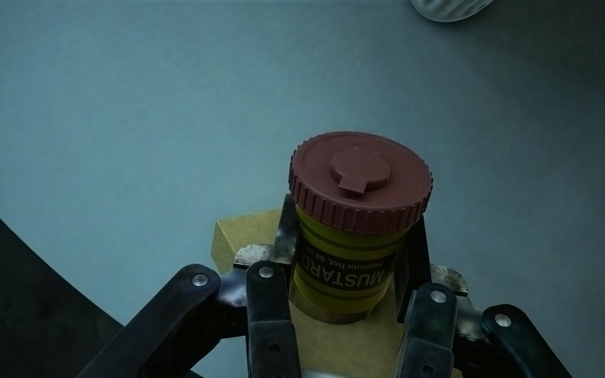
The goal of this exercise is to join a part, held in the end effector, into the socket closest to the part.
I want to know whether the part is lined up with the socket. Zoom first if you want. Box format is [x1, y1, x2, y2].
[120, 58, 440, 378]
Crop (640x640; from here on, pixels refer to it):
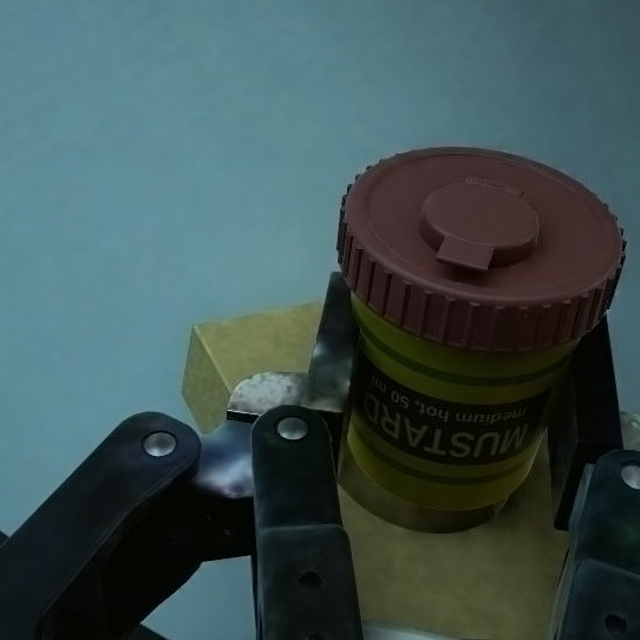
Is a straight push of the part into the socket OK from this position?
No. Swing the part's tail end 7.8° right, pivoting on its leading end. Move the part 3.0 mm left and 1.6 mm farther from the camera. Then guide it straight in.
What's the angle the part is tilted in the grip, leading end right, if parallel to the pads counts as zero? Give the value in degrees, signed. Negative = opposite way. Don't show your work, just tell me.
-0.5
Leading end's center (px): (439, 439)
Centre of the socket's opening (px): (418, 450)
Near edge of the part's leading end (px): (412, 507)
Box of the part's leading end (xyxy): [346, 375, 532, 513]
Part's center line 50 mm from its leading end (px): (480, 236)
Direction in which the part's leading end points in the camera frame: [-0.10, 0.80, 0.59]
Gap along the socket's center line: 6.9 mm
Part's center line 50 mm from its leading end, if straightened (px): (518, 248)
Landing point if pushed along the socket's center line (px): (430, 461)
